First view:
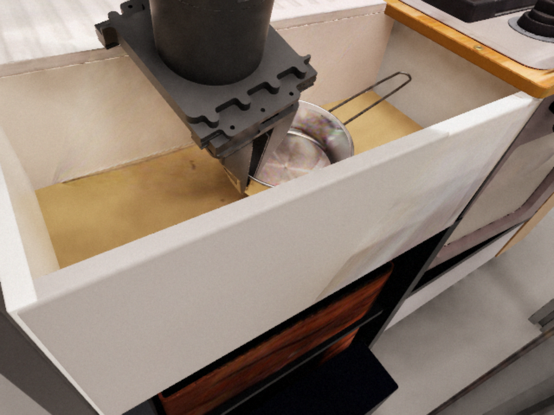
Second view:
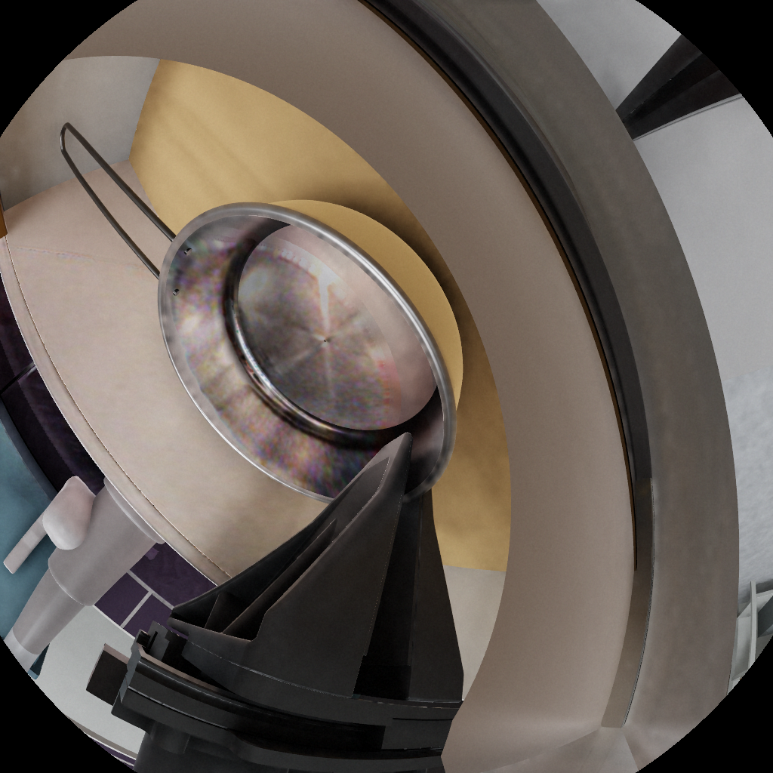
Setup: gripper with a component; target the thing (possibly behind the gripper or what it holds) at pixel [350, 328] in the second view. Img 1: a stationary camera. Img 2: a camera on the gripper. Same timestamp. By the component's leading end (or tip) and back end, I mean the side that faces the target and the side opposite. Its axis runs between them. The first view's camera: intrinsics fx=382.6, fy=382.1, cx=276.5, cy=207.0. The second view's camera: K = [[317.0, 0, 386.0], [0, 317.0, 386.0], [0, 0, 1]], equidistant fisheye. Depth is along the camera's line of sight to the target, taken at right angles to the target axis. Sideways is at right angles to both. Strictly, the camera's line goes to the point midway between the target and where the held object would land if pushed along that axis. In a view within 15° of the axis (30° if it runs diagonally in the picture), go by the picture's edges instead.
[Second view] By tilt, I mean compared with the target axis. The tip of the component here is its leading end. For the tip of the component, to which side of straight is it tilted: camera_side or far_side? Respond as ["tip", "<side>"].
["tip", "far_side"]

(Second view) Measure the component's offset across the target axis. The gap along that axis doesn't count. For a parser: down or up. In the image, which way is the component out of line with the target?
up

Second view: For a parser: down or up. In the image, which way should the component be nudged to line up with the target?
down
